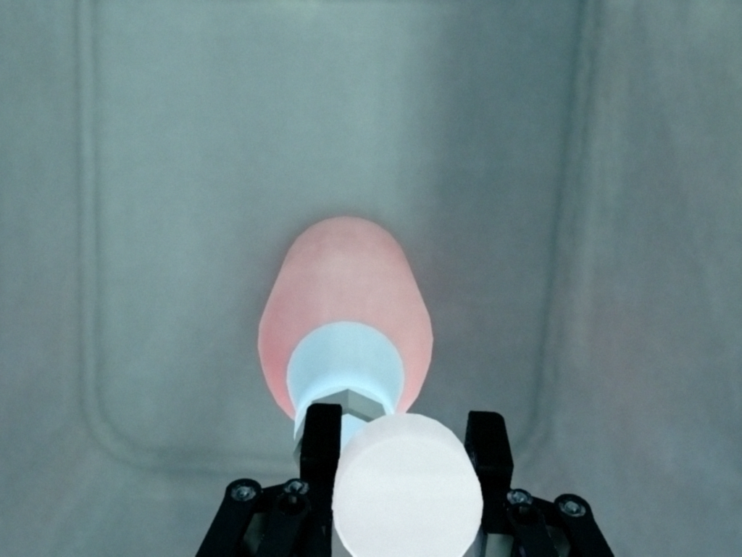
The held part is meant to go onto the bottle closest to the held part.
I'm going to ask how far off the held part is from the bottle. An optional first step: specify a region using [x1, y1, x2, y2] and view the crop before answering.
[270, 227, 600, 557]
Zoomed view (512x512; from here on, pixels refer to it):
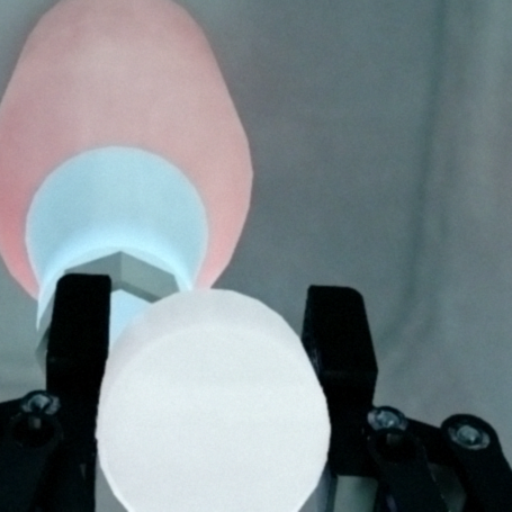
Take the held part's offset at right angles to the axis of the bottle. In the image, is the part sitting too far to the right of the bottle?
Yes
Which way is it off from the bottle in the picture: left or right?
Right
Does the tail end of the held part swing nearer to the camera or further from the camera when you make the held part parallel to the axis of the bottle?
Further
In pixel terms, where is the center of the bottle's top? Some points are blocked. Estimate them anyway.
(116, 357)
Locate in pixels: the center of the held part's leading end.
(207, 393)
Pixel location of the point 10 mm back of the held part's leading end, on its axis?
(211, 418)
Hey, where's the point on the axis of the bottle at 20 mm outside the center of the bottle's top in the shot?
(115, 420)
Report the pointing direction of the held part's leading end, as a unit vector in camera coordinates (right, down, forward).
[-0.01, -0.07, 1.00]
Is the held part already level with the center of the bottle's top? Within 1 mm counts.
No
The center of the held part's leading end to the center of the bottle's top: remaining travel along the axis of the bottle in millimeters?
15.0 mm
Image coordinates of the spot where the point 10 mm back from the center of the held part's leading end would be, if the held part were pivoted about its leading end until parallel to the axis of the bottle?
(213, 428)
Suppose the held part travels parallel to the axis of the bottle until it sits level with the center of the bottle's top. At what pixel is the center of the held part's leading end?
(200, 348)
